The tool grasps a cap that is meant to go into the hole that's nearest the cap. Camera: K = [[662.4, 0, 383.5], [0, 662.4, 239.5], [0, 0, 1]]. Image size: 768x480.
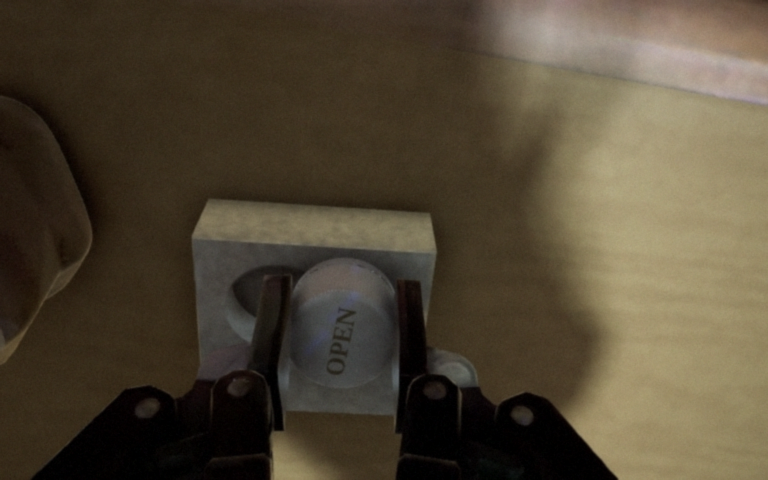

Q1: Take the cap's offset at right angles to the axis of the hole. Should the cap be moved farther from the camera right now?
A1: Yes

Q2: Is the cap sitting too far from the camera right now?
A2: No

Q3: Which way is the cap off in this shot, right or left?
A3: It's off to the right.

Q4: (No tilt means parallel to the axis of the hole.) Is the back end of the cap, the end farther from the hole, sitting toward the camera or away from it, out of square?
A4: Toward the camera

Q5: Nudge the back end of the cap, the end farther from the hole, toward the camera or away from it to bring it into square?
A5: Away from it

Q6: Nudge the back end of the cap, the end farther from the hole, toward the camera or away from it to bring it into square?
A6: Away from it

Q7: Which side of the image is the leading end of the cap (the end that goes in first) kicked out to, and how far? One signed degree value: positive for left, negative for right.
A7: -2°

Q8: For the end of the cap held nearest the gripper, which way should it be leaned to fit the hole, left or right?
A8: right
